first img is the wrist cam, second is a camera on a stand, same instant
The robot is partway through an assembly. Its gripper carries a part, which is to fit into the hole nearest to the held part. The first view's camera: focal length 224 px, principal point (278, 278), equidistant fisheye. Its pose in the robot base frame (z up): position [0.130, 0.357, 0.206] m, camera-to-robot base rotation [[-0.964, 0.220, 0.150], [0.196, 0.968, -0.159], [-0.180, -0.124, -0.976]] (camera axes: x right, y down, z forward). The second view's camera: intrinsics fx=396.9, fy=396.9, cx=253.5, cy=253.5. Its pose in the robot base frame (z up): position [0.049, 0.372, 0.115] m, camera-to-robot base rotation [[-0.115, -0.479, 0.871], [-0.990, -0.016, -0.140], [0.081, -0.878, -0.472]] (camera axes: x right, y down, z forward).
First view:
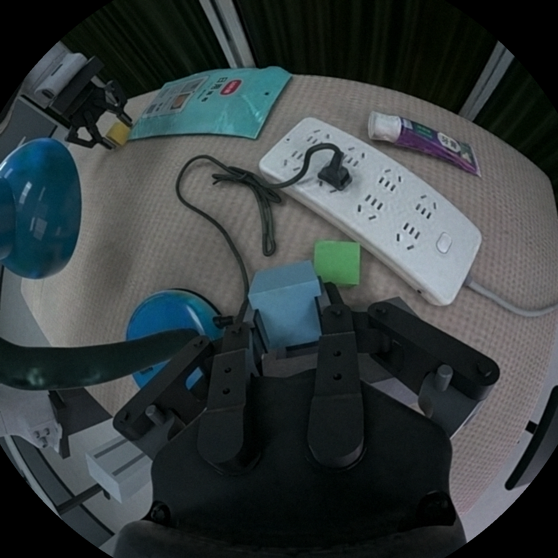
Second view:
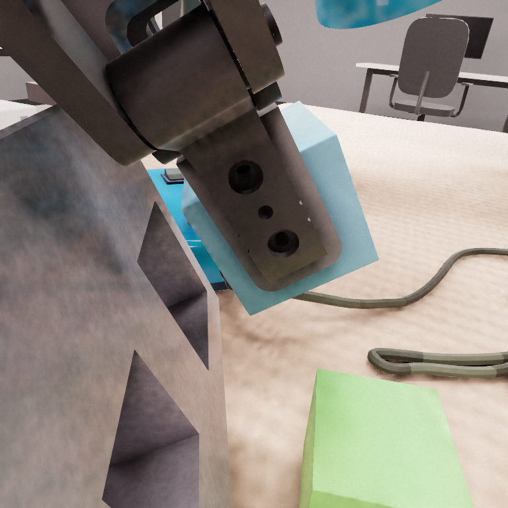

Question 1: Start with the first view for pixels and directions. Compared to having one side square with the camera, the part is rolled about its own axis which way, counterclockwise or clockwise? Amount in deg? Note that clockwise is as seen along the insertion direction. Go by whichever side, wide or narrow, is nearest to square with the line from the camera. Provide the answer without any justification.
clockwise, 5°
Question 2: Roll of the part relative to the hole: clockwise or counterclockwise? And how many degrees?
counterclockwise, 2°
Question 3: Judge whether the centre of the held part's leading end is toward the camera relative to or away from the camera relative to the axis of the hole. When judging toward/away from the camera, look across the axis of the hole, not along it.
toward
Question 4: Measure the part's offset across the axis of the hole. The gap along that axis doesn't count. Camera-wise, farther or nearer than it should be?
Nearer
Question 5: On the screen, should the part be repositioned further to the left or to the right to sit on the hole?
It should be repositioned further to the right.
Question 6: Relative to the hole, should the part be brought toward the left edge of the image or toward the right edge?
It should be brought toward the right edge.
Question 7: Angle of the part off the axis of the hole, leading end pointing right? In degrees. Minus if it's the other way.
-1
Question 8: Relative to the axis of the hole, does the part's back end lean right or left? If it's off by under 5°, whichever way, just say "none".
none
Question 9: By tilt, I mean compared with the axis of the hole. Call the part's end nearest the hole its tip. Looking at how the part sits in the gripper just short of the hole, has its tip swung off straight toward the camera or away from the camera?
Its tip has swung 4° away from the camera.
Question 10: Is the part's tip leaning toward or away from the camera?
It's leaning away from the camera.
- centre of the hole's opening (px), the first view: (304, 338)
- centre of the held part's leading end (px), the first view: (296, 327)
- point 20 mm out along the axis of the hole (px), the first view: (298, 313)
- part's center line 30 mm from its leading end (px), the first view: (285, 284)
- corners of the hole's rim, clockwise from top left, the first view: (279, 329), (328, 320), (335, 349), (275, 360)
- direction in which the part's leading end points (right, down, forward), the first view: [0.23, 0.90, 0.36]
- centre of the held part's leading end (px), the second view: (216, 232)
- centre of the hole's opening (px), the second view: (180, 280)
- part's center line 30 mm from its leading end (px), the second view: (318, 183)
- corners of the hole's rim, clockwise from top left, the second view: (154, 200), (207, 291), (208, 371), (136, 262)
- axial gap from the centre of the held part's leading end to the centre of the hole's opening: 14.7 mm
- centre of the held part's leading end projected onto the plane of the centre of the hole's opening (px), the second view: (167, 253)
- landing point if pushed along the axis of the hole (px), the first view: (301, 346)
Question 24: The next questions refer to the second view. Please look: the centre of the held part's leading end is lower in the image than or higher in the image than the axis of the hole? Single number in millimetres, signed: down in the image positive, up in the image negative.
-8.1
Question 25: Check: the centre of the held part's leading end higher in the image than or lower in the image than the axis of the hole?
higher
